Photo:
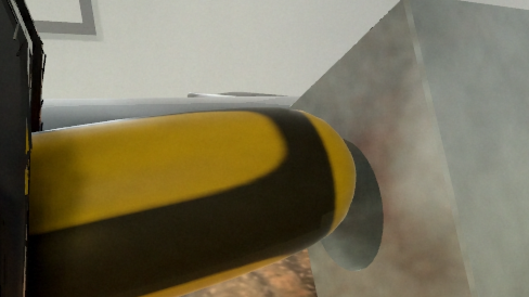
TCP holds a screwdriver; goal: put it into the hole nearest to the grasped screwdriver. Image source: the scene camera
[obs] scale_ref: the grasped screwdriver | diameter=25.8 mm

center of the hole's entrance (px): (341, 206)
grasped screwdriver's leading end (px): (344, 167)
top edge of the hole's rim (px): (331, 139)
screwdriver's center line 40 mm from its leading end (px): (99, 221)
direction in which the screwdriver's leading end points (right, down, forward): [0.85, -0.24, 0.46]
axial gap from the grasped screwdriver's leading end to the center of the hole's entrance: 2.3 mm
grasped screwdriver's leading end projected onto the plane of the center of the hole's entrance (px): (355, 166)
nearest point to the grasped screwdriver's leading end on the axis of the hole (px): (331, 207)
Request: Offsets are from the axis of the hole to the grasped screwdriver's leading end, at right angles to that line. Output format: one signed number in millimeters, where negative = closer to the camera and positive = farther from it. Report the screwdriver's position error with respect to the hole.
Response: -6.7
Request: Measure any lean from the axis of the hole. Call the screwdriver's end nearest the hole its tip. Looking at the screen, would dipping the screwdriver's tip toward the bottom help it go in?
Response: Yes
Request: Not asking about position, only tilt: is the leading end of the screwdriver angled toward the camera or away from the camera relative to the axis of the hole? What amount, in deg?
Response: toward, 1°
